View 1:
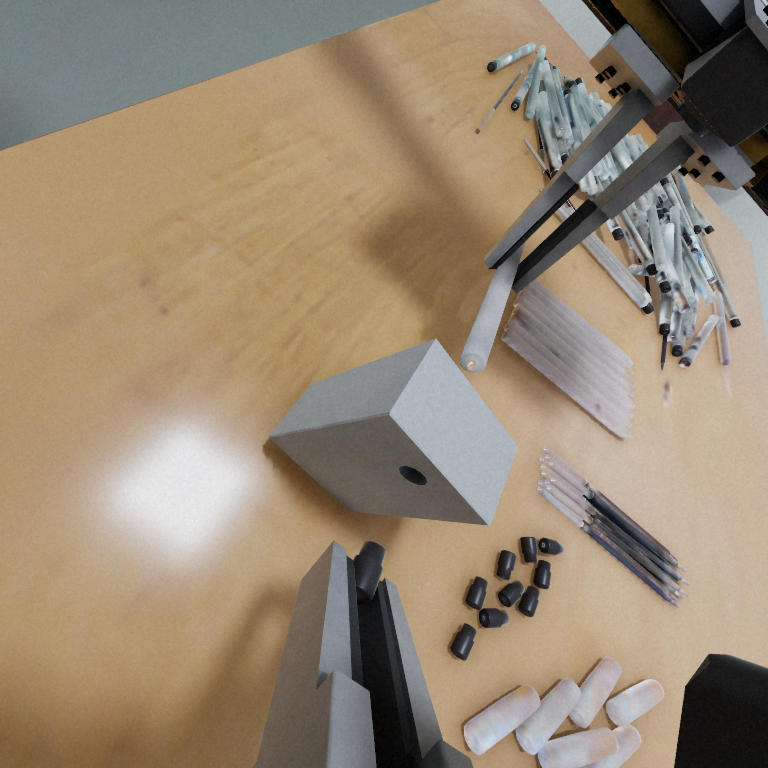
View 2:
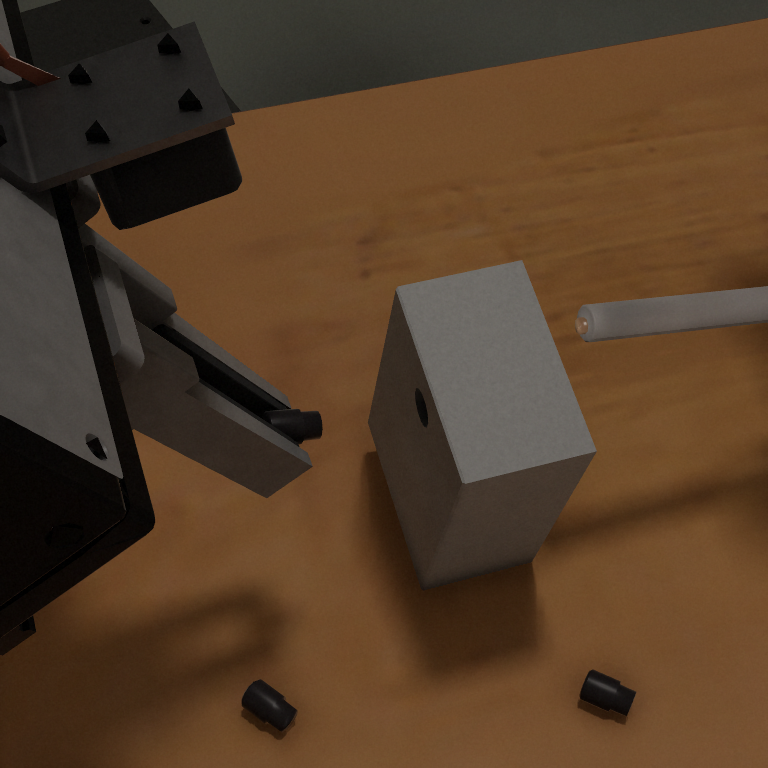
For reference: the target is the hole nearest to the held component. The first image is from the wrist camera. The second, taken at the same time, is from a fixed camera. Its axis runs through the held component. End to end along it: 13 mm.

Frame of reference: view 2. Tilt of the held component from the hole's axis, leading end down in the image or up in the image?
Down
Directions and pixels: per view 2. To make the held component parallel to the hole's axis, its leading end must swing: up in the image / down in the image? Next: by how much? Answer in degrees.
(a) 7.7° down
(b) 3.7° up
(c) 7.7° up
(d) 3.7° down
c
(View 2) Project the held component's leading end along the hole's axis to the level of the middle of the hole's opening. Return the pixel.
(420, 400)
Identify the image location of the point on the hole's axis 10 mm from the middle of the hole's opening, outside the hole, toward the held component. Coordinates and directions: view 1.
(398, 503)
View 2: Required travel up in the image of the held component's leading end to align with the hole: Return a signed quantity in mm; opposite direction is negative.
-1.6
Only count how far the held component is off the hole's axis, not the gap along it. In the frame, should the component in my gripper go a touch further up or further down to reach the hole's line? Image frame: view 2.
down
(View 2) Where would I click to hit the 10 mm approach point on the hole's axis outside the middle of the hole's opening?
(380, 417)
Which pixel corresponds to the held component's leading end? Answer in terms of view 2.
(317, 424)
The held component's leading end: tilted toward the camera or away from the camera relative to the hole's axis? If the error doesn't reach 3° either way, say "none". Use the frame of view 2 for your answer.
Away
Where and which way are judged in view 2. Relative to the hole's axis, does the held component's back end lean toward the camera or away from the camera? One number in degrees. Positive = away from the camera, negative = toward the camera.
-9.9
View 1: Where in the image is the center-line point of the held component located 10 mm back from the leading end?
(360, 584)
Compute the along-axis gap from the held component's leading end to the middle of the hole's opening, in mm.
24.7
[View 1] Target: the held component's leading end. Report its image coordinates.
(374, 548)
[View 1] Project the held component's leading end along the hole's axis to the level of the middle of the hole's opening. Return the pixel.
(413, 473)
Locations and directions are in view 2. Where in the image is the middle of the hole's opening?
(421, 407)
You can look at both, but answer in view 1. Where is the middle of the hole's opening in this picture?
(412, 475)
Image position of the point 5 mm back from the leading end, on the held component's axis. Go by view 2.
(296, 426)
